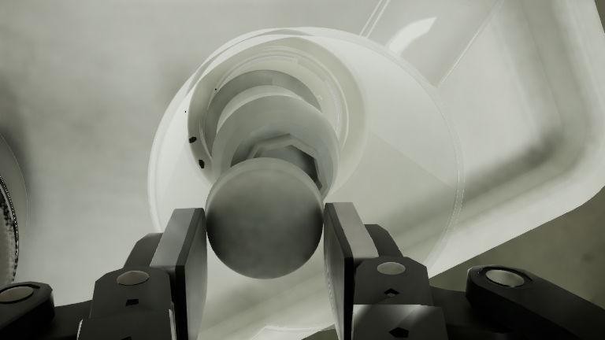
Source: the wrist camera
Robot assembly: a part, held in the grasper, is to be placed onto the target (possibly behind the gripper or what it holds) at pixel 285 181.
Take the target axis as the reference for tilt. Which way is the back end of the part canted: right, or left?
It's canted left.
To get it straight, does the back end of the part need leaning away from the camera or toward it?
Away from the camera
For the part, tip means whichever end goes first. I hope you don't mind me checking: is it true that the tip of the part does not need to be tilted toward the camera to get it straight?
No
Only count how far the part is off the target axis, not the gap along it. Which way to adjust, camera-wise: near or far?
Near.
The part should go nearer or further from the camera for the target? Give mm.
Nearer, 1.2 mm.
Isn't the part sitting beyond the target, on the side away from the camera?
Yes
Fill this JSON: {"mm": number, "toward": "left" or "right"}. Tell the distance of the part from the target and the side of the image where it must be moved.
{"mm": 7.8, "toward": "right"}
